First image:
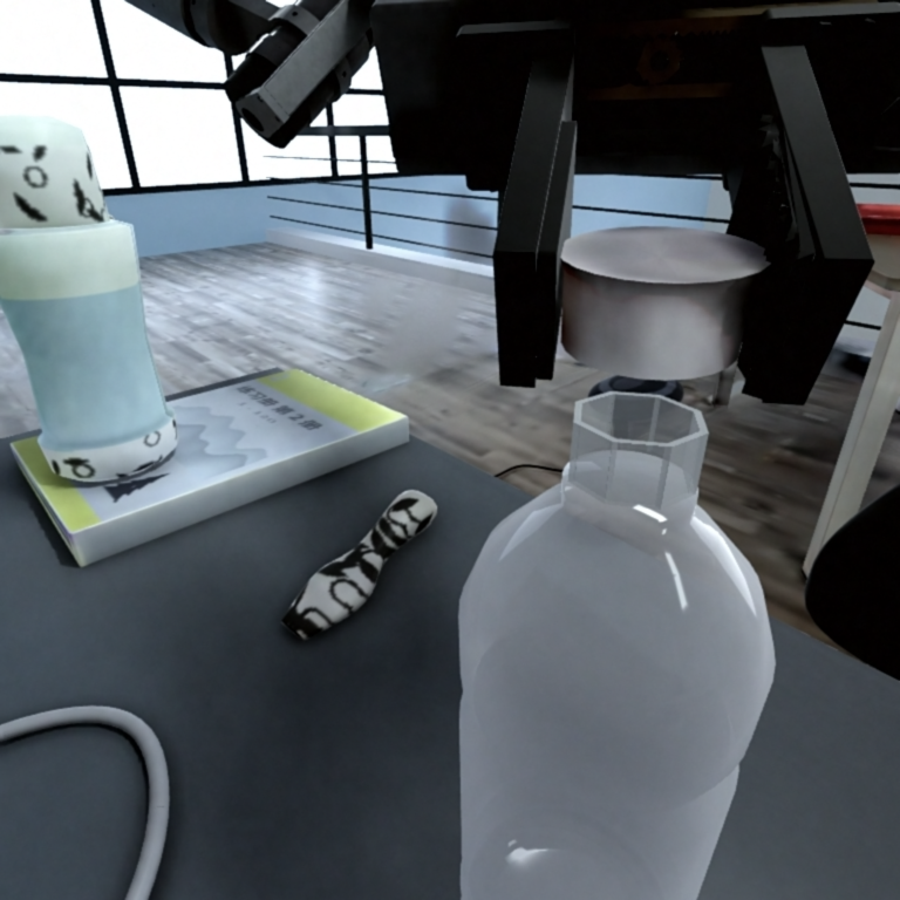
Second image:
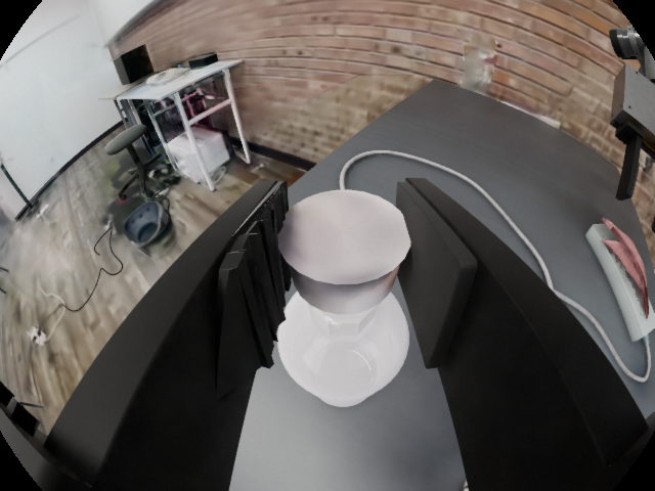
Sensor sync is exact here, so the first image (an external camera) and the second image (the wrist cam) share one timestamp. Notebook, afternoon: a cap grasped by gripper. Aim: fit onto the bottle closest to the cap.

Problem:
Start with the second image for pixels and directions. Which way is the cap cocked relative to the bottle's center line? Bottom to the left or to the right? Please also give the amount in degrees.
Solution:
Left, 1°
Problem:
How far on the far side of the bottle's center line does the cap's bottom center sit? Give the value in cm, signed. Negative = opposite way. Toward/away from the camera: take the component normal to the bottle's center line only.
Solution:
-0.01
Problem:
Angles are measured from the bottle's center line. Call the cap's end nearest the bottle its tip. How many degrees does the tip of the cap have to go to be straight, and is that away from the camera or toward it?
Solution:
6°, away from the camera
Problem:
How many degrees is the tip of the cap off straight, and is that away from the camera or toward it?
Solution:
6°, toward the camera
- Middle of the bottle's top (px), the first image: (638, 416)
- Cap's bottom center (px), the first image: (647, 341)
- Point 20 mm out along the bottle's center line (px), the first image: (653, 315)
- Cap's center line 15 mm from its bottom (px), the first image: (659, 260)
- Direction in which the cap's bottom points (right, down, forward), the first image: [0.04, 0.84, 0.54]
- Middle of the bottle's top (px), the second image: (343, 290)
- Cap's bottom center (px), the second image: (343, 268)
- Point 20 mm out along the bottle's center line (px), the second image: (342, 258)
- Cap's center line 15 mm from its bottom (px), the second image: (344, 232)
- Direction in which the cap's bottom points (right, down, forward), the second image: [0.04, 0.68, 0.73]
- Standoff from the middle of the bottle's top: 1.50 cm
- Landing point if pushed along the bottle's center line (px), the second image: (344, 291)
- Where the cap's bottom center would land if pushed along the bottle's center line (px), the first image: (636, 416)
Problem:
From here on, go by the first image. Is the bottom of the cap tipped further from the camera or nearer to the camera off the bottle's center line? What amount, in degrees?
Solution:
Further, 6°
